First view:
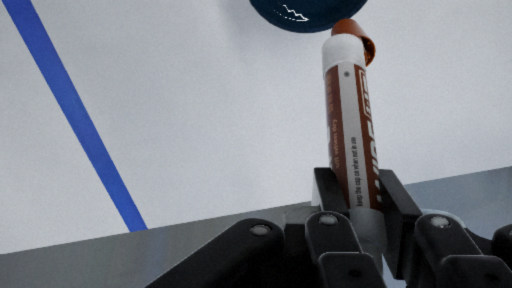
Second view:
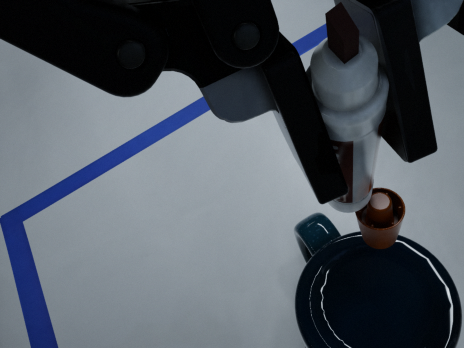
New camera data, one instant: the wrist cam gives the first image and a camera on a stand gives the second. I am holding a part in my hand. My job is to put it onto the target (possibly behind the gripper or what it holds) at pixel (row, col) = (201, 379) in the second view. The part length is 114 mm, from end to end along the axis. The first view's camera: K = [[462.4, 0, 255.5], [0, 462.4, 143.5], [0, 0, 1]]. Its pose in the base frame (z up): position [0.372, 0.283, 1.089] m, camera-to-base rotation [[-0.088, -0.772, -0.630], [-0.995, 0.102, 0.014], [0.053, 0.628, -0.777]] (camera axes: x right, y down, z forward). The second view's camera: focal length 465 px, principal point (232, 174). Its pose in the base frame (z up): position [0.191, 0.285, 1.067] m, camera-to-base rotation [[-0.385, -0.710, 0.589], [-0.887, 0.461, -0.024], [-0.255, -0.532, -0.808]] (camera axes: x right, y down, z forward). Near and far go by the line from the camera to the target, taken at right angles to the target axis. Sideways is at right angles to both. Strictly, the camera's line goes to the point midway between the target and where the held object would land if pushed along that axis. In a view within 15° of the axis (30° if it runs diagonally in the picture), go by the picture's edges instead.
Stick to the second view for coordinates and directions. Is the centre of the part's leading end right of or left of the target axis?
left
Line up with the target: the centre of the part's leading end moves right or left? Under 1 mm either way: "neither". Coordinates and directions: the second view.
right
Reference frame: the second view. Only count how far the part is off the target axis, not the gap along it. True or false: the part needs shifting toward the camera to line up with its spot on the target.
True
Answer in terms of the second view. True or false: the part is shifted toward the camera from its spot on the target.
False
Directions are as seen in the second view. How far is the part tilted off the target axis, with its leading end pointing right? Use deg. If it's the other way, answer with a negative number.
-2
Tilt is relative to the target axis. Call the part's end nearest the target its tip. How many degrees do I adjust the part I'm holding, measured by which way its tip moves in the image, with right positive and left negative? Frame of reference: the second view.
2°
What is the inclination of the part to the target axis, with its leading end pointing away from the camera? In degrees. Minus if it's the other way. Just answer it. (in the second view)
17
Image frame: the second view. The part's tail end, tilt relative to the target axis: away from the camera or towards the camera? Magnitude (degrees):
17 degrees towards
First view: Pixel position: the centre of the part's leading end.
(341, 48)
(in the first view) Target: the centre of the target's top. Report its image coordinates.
(358, 60)
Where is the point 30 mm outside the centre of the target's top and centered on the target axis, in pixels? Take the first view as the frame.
(375, 96)
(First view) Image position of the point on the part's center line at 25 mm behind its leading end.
(346, 92)
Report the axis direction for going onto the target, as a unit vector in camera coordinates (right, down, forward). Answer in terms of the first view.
[-0.05, -0.63, 0.78]
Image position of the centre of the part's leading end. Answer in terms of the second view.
(347, 190)
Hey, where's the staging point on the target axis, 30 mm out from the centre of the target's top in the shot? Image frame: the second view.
(379, 156)
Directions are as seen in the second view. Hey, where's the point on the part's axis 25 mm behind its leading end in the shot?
(347, 172)
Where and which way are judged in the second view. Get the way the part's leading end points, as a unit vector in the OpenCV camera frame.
[0.24, 0.26, 0.93]
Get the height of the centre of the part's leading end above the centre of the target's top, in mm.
4
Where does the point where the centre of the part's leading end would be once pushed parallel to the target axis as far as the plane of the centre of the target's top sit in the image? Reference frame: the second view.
(348, 194)
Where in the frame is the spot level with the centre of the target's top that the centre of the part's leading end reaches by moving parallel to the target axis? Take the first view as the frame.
(340, 44)
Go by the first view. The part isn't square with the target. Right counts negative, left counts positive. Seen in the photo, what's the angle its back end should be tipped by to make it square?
-12°
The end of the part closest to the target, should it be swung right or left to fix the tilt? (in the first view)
It should be swung left.
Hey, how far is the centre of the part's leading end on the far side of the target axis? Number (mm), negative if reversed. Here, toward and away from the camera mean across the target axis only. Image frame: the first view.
-11
